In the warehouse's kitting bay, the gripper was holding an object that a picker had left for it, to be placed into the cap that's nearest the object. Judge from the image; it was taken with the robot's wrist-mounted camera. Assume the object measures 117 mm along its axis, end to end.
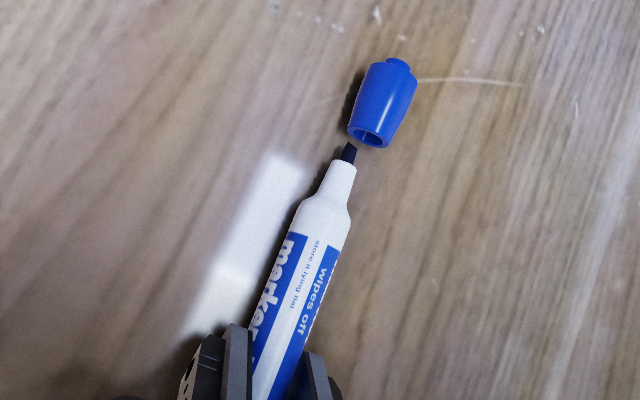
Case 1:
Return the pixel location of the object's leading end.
(351, 141)
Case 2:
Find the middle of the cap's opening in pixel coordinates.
(367, 137)
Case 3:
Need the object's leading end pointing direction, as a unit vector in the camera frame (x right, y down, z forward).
[0.37, -0.91, 0.20]
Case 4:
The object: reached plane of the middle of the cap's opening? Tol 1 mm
No
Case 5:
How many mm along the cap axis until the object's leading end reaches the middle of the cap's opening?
3 mm
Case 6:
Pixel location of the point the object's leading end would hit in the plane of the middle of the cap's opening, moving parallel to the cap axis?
(354, 134)
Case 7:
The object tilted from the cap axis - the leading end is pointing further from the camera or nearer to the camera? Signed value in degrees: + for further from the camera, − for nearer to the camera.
1
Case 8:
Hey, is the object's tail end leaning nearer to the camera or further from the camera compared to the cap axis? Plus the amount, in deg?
1 degree nearer
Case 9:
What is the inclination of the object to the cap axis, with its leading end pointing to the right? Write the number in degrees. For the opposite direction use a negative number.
-1
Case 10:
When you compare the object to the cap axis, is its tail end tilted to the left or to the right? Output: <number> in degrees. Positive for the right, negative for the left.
1
